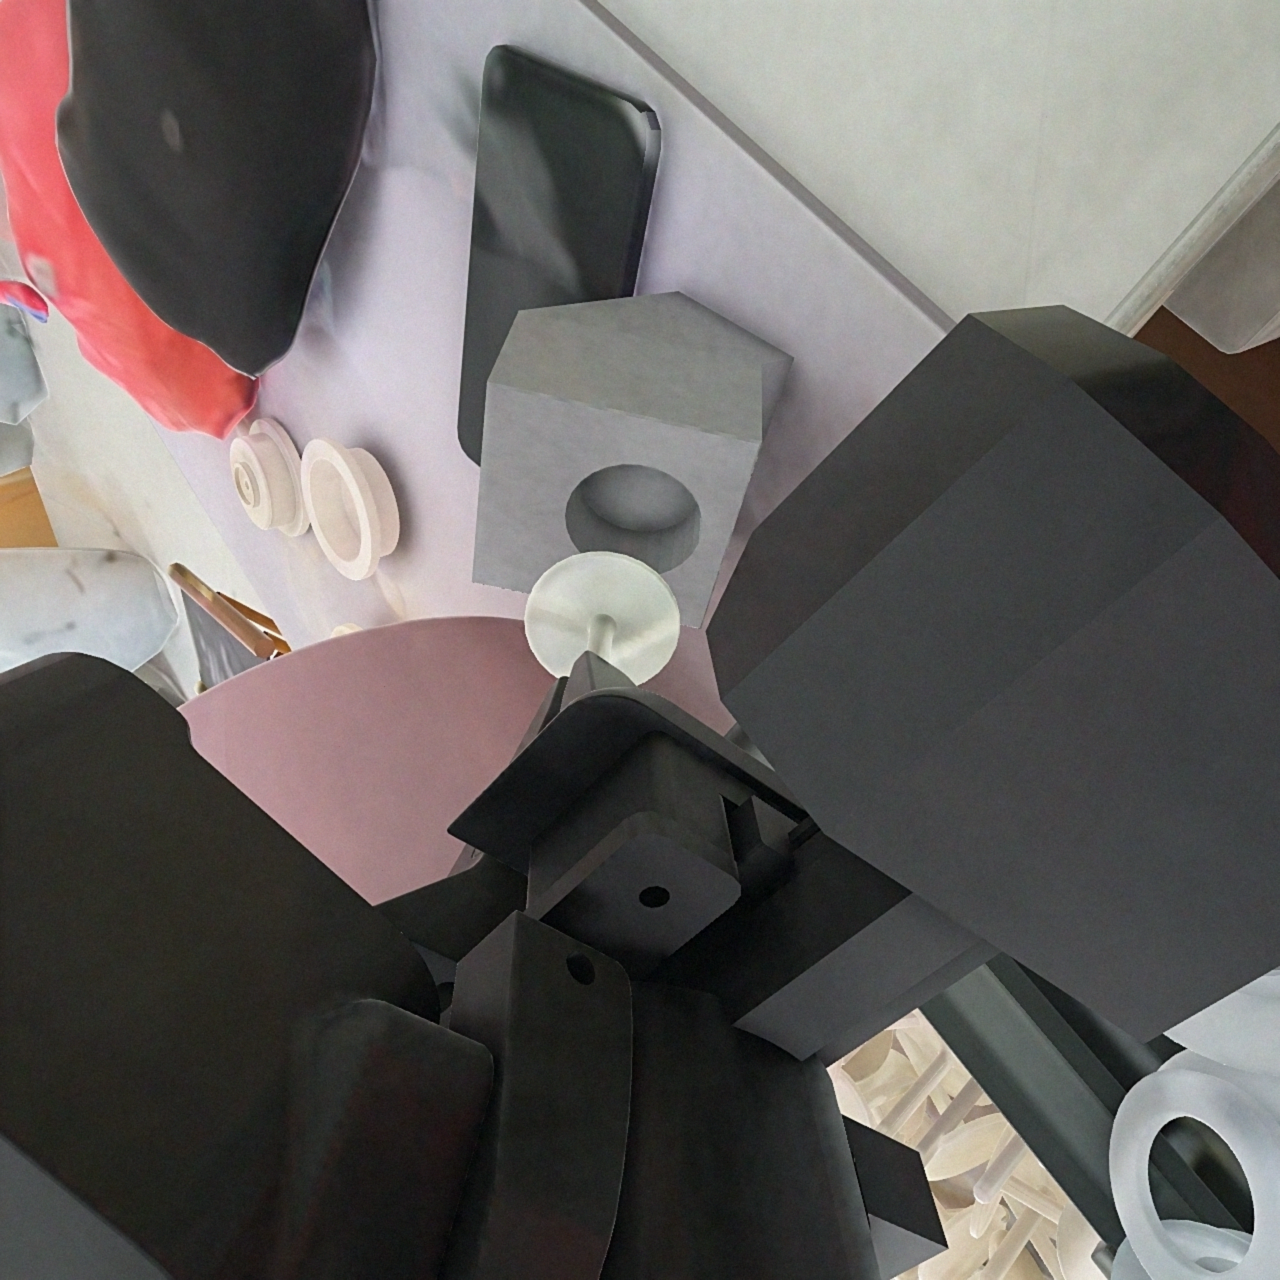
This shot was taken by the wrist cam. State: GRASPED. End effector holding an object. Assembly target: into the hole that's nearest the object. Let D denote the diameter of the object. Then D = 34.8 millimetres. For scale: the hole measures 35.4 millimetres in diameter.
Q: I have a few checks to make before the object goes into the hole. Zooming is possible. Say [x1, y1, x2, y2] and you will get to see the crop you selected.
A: [420, 400, 760, 740]
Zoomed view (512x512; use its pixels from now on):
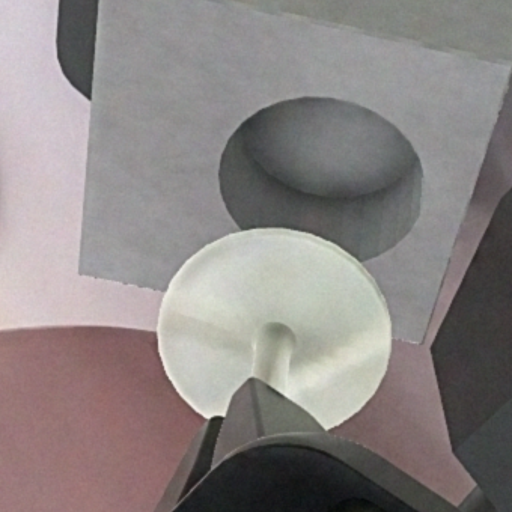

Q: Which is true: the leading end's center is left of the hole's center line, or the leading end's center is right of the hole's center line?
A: Left

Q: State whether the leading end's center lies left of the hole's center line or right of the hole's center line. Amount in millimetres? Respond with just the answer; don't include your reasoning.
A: Left, 3.2 mm

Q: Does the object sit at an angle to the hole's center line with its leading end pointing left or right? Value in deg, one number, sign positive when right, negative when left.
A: -1

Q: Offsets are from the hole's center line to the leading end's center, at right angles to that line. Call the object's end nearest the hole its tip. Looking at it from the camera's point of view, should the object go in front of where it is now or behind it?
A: behind

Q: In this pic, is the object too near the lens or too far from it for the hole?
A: Too near

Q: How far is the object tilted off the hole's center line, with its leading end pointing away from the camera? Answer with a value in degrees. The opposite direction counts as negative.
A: +15
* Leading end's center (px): (275, 334)
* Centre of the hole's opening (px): (321, 186)
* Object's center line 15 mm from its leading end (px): (268, 383)
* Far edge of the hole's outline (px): (307, 264)
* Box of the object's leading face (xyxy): [159, 227, 391, 433]
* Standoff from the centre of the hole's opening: 39.4 mm
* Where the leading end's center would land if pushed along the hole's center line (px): (303, 179)
